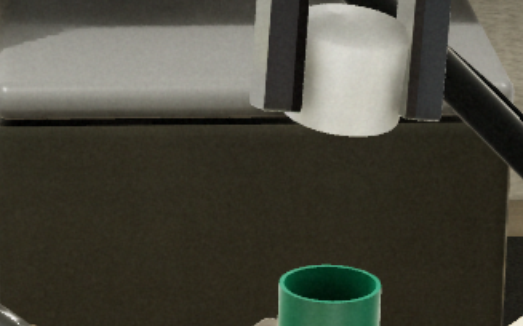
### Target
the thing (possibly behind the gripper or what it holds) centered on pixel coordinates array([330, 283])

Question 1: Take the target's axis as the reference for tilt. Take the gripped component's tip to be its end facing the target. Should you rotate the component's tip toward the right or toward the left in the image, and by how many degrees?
Toward the right, 7°
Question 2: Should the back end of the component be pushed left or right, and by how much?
Left, 7°
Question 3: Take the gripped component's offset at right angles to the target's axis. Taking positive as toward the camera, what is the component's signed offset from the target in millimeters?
-3 mm
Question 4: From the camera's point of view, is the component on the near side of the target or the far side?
The far side.
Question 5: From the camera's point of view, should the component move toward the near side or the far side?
Toward the near side.
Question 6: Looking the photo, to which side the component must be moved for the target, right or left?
Left
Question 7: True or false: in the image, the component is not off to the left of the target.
True
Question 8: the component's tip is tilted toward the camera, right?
no
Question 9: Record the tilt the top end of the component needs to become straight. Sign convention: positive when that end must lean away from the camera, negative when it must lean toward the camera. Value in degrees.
5°
